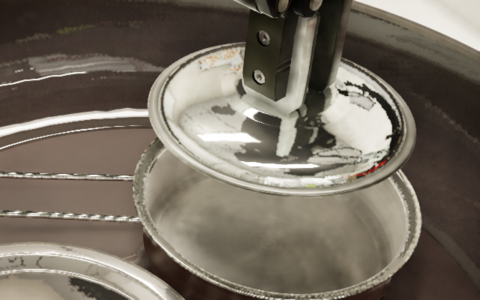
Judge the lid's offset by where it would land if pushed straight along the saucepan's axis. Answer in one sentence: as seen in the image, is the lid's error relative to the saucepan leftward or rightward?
Its error is leftward.

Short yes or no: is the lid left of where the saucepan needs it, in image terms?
Yes

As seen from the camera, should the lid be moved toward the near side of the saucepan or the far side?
near

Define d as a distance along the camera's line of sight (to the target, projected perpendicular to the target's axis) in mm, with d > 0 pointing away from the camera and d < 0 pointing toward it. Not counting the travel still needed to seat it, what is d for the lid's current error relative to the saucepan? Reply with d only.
26.1

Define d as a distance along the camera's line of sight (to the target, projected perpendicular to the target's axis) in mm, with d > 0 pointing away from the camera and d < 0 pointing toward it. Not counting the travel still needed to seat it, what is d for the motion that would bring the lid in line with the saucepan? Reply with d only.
-26.1

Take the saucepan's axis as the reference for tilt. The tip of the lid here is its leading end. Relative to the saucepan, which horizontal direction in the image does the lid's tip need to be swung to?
Left
